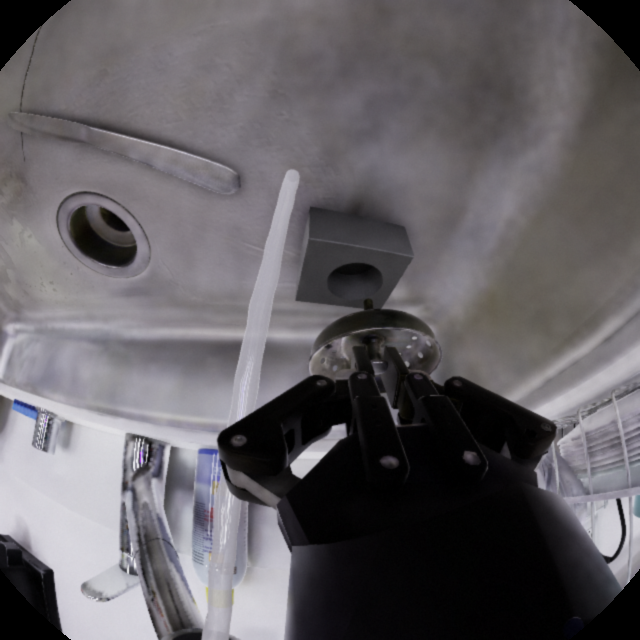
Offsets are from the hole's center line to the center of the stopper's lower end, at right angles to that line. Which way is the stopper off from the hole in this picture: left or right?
right

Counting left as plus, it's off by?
-8 mm

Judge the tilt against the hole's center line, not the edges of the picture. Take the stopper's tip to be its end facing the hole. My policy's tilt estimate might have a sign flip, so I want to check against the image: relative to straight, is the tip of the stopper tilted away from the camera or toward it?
The tip is tilted away from the camera.

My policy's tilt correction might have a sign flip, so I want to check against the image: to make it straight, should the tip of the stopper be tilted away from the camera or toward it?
The tip should be tilted toward the camera.

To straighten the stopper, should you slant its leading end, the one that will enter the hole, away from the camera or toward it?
toward
